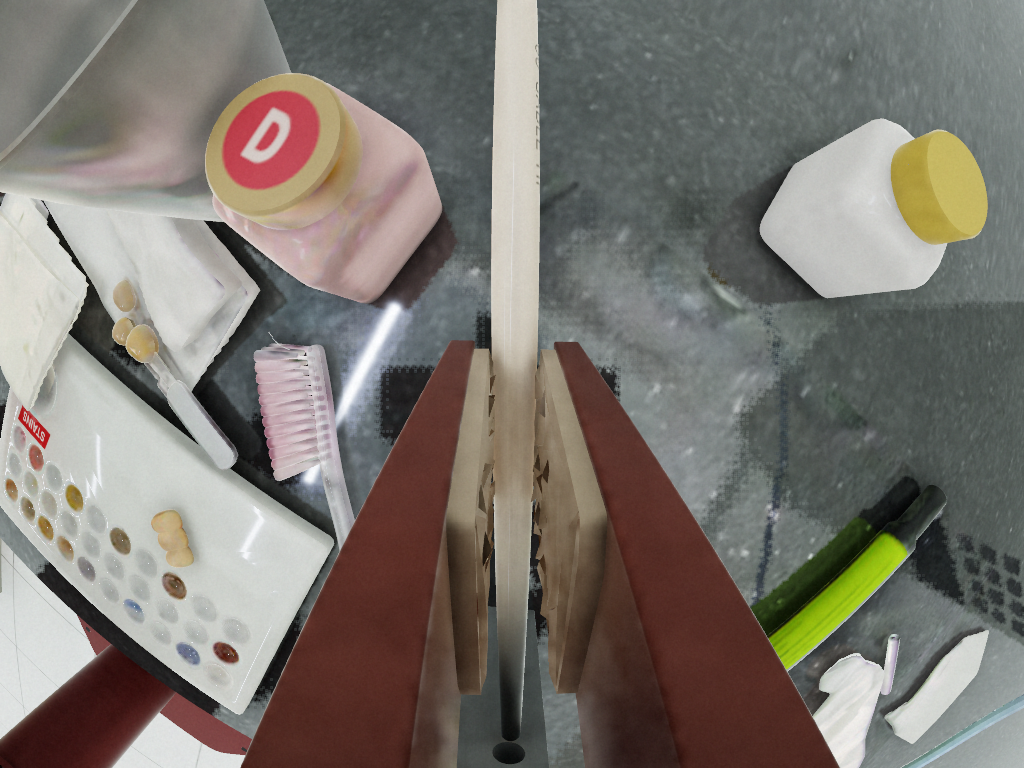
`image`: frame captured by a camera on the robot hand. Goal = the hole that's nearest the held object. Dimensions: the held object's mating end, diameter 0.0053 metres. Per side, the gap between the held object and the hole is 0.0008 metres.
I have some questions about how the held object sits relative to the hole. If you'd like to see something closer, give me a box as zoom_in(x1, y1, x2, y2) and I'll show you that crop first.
zoom_in(400, 578, 590, 768)
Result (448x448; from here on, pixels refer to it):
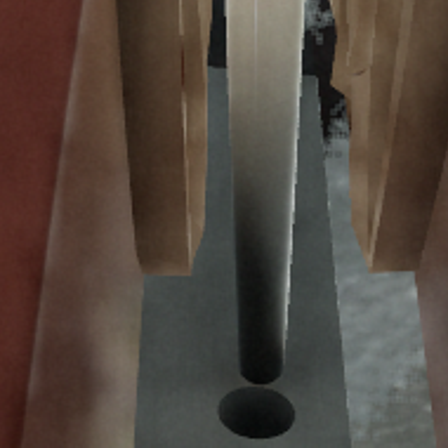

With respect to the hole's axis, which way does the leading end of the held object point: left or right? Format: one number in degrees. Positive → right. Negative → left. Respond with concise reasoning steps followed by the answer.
Leading end at (261, 375)
30 mm back along its center line: (263, 153)
If it were straight, that would be at (298, 120)
The difference has a component of 29.8 px left
At about 12.82 px/mm, that's 29.8 / 12.82 = 2.3 mm
Its back end leans asin(2.3 / 30) = 4° that way, so its leading end points right
So: 4

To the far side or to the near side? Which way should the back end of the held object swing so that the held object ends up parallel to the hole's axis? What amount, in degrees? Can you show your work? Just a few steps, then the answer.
If it were straight, the held object would be seen about 45° from end-on
It's seen about 36° from end-on
Its back end leans 45 - 36 = 9° to the near side, so its leading end points to the far side
So: Far side, 9°

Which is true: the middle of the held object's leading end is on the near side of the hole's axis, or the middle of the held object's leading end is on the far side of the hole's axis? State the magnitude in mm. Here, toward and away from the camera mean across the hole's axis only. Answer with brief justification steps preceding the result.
Leading end at (261, 375), hole at (256, 412)
Gap along the axis ≈ 0.3 mm
Pushed straight in, it lands at (260, 378)
Its miss has a component of 34.5 px to the far side
Scale that way ≈ 7.36 px/mm
Offset = 34.5 / 7.36 = 4.7 mm
So: Far side, 4.7 mm

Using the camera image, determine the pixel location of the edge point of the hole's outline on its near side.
(252, 438)

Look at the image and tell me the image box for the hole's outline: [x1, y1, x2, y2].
[217, 386, 295, 439]

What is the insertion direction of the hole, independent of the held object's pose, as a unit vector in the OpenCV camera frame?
[-0.10, 0.99, 0.08]

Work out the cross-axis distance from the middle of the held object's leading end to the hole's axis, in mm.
4.7 mm
